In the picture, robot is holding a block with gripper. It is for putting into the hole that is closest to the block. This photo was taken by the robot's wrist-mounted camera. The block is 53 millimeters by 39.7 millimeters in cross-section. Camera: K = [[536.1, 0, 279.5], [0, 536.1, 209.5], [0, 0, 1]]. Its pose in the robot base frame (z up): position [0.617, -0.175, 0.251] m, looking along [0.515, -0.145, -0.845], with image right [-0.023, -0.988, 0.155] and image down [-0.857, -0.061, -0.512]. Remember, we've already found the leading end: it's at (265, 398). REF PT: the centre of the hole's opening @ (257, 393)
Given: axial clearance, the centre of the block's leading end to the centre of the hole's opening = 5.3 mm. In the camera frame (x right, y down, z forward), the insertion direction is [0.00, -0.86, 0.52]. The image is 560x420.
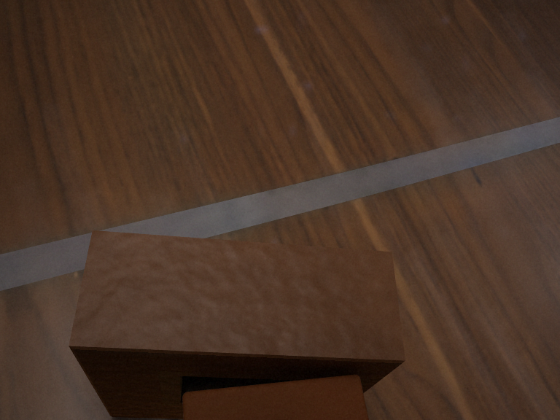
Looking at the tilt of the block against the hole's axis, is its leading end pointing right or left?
left
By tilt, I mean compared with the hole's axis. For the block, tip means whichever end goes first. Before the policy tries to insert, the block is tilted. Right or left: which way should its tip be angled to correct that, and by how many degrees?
Right, 8 degrees
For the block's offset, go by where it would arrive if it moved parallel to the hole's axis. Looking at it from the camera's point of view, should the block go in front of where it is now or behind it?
behind
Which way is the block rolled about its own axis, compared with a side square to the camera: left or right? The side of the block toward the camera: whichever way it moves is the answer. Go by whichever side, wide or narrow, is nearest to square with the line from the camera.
right
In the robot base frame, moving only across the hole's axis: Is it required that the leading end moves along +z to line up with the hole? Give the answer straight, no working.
no
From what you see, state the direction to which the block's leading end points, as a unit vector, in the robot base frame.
[0.99, 0.11, -0.03]
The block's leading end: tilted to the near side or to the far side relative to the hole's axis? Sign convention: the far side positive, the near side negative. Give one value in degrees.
+1
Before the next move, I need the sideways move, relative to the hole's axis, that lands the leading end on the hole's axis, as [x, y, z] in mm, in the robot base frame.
[0.0, 0.7, -17.8]
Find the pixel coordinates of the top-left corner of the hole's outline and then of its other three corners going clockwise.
(180, 376), (346, 382), (319, 407), (180, 402)
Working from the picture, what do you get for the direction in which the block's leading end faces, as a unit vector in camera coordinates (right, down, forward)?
[-0.14, -0.85, 0.52]
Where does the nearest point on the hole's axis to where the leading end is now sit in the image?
(257, 408)
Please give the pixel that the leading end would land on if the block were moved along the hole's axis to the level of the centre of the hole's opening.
(266, 381)
